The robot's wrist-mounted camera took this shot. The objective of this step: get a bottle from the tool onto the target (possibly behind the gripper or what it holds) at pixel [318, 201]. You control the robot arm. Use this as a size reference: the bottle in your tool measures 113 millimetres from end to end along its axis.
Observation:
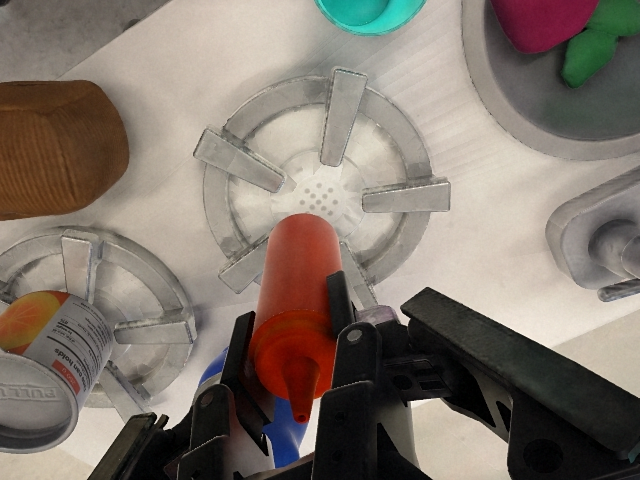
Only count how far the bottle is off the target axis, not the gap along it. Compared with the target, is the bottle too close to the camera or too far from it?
Too far
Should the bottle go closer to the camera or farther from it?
Closer
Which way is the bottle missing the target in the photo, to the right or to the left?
It's missing it to the left.
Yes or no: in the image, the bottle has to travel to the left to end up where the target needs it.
No
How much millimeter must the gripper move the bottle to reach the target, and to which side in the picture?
8 mm to the right
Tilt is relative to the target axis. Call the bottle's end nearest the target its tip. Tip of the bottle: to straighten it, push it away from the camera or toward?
Away
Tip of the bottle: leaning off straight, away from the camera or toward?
Toward
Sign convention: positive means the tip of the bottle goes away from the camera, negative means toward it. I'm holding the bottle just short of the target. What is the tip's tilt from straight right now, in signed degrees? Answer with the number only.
-2
